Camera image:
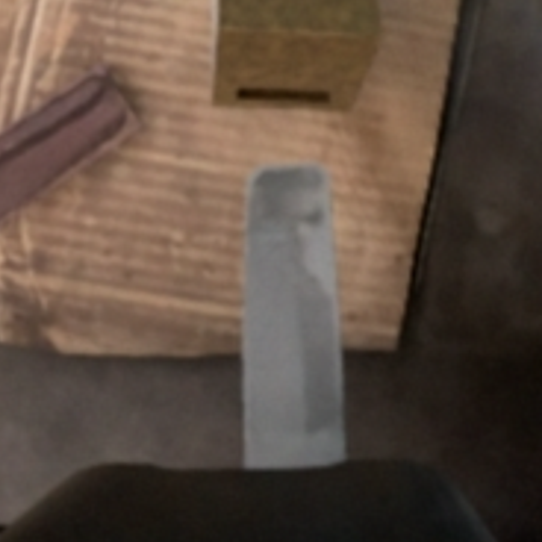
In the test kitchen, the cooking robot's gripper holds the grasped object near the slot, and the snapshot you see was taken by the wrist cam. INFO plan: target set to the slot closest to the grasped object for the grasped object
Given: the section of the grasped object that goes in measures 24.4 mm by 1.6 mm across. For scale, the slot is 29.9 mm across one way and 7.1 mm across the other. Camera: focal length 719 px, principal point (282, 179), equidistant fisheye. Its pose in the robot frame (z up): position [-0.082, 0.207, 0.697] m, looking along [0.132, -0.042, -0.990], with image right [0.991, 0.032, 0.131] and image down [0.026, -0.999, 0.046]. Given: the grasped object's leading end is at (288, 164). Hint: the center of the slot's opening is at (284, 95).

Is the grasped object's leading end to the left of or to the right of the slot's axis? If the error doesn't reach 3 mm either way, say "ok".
ok
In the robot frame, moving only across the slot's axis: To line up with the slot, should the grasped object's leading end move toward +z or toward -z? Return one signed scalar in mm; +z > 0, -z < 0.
-8.5
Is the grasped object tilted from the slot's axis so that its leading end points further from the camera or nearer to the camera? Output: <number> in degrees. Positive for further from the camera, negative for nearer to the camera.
-4.5
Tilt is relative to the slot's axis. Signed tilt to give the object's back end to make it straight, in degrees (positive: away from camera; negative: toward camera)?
-4.5°
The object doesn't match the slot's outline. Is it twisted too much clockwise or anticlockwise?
anticlockwise
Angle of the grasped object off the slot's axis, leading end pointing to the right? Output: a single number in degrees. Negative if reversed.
0.5
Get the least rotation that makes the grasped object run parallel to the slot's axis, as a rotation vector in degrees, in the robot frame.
[-4, 0, 0]
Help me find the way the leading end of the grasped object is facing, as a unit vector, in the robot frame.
[0.00, 0.93, -0.38]
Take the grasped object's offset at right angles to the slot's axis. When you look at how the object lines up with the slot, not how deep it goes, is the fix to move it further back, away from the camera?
Yes
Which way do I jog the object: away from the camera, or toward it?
away
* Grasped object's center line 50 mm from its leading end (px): (293, 344)
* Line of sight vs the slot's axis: 59.4°
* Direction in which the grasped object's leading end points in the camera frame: [-0.02, -0.94, 0.33]
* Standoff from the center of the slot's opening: 27.8 mm
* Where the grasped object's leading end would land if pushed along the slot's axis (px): (285, 78)
